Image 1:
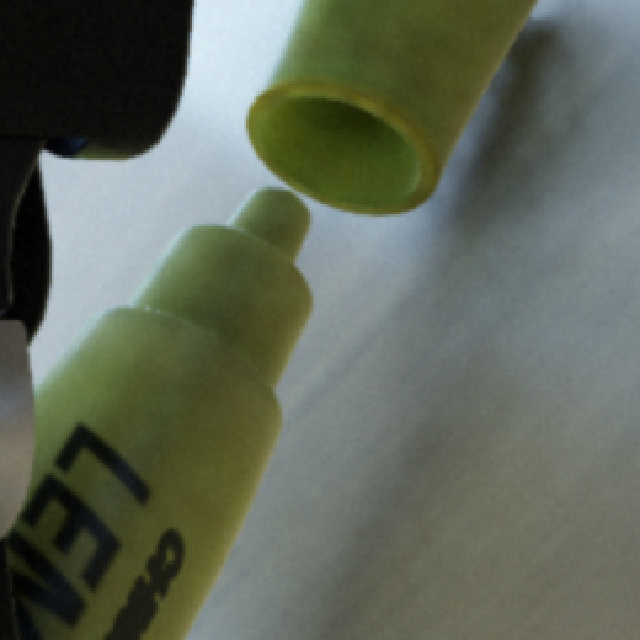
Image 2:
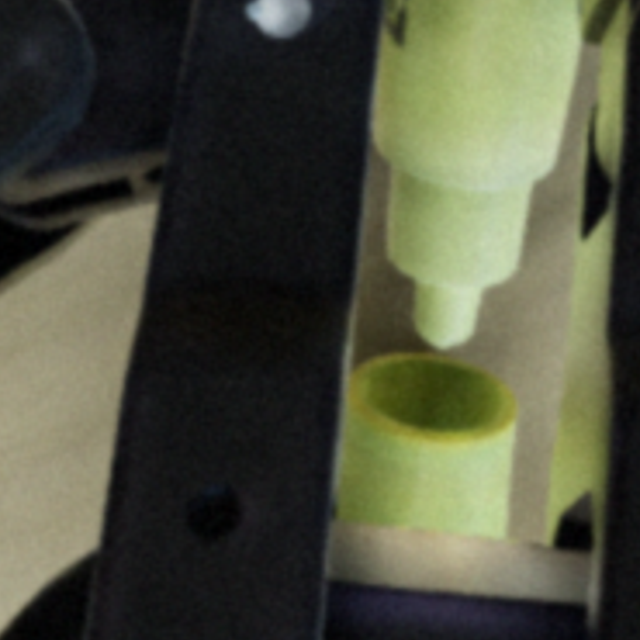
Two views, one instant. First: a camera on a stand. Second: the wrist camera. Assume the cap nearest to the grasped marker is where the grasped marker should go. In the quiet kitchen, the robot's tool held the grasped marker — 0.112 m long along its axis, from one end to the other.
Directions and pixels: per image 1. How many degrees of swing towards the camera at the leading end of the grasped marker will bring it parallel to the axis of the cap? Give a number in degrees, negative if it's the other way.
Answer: 2.6

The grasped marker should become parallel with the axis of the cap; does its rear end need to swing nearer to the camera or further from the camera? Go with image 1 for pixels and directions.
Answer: Further
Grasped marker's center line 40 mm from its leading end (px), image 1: (41, 616)
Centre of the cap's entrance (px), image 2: (432, 394)
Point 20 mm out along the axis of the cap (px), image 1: (242, 357)
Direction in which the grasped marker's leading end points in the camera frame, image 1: [0.51, -0.73, 0.46]
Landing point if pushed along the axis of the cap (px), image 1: (316, 138)
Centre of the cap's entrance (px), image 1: (339, 152)
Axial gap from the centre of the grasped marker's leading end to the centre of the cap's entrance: 5.4 mm
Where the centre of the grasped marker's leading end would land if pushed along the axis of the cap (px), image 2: (432, 406)
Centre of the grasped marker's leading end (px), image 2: (440, 349)

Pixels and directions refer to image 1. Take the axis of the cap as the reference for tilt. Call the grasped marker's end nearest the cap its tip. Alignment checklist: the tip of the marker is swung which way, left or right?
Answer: right

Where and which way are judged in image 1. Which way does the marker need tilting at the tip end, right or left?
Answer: Left
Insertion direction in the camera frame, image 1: [0.45, -0.78, 0.44]

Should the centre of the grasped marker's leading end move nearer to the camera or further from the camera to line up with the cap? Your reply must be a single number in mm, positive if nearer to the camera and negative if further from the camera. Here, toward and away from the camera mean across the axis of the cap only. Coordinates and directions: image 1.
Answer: -0.6
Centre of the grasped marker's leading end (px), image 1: (291, 190)
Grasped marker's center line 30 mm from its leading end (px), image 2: (479, 31)

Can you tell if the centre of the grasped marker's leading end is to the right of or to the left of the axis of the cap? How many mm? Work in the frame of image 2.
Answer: Right, 0.2 mm

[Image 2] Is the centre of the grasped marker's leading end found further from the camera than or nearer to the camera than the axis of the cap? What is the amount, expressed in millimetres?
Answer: Nearer, 2.1 mm

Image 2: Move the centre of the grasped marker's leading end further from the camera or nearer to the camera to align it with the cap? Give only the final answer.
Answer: Further
